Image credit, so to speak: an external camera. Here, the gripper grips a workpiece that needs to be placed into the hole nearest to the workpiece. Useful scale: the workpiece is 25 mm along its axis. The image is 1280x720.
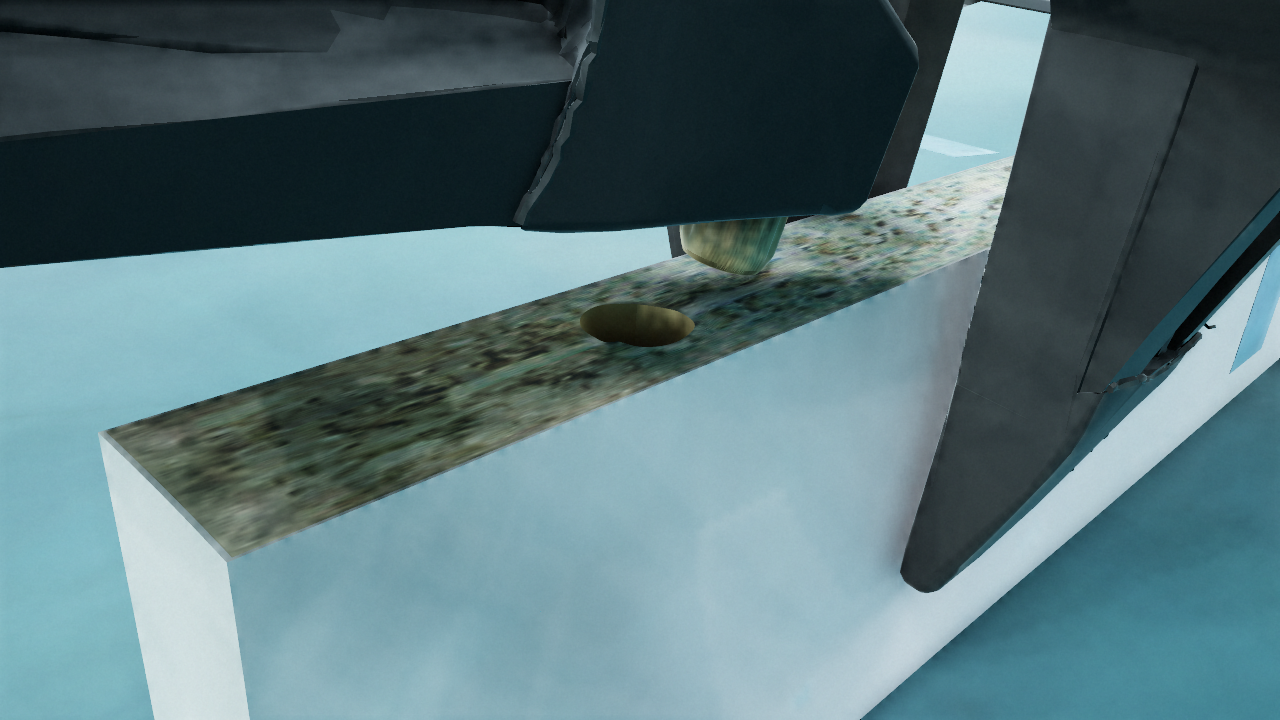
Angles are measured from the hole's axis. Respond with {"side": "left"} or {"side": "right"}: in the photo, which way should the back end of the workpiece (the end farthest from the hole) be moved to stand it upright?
{"side": "left"}
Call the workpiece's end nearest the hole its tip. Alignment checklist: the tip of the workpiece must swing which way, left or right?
right
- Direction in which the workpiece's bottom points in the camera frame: [-0.29, 0.90, 0.33]
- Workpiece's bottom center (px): x=719, y=262
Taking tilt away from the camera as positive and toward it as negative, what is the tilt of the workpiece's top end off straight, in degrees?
+7°
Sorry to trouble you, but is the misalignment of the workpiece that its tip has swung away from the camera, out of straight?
No
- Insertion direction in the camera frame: [-0.06, 0.90, 0.44]
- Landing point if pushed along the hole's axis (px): x=715, y=297
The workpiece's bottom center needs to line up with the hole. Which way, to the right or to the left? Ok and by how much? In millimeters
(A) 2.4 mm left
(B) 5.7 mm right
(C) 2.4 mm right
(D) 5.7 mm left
D
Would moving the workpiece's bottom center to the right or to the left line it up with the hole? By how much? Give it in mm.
Left, 5.7 mm
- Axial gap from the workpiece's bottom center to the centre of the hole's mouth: 2.9 mm
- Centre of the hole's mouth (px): x=637, y=323
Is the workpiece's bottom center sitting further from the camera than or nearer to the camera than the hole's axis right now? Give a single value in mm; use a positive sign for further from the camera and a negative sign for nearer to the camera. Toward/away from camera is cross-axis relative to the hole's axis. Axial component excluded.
6.3
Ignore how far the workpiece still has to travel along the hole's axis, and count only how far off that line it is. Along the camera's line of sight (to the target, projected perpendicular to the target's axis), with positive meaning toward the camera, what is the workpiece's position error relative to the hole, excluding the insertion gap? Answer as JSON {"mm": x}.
{"mm": -6.3}
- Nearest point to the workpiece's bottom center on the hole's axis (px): x=640, y=286
